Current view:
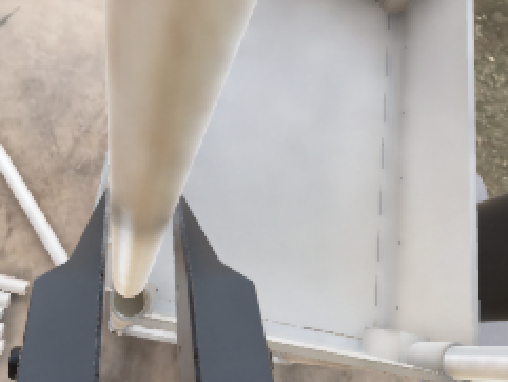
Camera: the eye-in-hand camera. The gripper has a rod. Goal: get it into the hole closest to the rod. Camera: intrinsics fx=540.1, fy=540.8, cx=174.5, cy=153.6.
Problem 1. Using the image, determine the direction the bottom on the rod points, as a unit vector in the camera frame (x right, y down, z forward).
[-0.10, 0.36, 0.93]
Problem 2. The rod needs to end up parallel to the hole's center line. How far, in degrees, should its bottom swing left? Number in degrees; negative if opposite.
1
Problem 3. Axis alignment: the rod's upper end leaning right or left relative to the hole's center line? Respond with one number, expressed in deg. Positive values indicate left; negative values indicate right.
1
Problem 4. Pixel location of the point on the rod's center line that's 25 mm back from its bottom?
(131, 271)
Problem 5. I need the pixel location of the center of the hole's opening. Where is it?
(130, 299)
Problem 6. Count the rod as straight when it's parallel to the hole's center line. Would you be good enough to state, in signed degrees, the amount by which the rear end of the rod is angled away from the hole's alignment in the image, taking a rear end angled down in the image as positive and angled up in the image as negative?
-2°
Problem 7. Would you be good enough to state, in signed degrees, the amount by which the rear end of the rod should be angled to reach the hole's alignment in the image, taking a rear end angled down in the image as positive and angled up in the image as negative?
+2°
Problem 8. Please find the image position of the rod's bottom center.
(129, 280)
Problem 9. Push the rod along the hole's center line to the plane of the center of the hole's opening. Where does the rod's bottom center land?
(128, 282)
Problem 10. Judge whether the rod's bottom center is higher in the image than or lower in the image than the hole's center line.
higher
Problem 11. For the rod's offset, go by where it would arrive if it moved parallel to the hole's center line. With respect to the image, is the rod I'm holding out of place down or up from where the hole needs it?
up
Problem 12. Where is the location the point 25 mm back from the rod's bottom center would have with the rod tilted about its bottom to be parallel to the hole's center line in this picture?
(131, 273)
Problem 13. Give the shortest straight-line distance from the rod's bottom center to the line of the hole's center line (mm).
7.6
